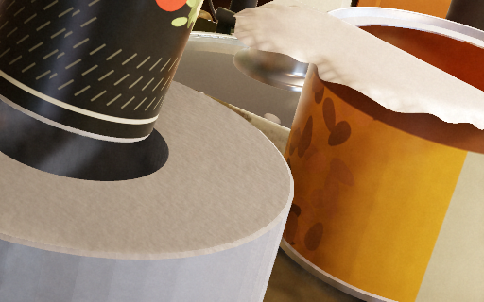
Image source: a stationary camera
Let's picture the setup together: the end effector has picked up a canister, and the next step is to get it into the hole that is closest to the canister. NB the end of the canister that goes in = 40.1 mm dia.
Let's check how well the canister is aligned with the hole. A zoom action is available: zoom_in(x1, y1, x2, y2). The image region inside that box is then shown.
zoom_in(0, 0, 270, 270)
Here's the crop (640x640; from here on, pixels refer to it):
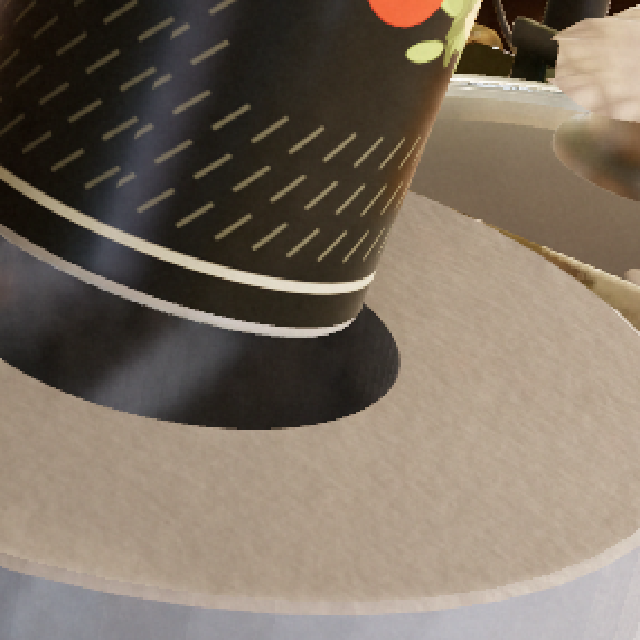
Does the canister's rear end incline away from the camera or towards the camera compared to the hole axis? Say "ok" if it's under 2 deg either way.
Away
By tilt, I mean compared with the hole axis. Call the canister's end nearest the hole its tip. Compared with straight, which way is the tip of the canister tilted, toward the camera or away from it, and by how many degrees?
Toward the camera, 6.6°
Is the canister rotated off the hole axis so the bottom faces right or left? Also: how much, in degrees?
9.1 deg left
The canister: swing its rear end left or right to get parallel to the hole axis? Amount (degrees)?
9.1 deg left
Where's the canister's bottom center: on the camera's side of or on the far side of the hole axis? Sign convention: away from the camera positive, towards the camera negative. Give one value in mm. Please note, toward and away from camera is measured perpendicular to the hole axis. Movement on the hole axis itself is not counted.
+1
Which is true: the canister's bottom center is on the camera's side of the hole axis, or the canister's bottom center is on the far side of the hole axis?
Far side
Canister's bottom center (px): [152, 238]
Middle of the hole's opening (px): [177, 317]
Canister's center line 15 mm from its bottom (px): [209, 87]
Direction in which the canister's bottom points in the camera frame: [-0.38, 0.88, 0.27]
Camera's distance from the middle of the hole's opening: 24.6 cm
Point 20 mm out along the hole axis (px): [217, 114]
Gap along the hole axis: 7 mm
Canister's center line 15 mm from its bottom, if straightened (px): [182, 85]
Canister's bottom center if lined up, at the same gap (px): [190, 252]
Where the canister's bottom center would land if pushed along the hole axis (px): [139, 303]
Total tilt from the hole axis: 11.3 deg
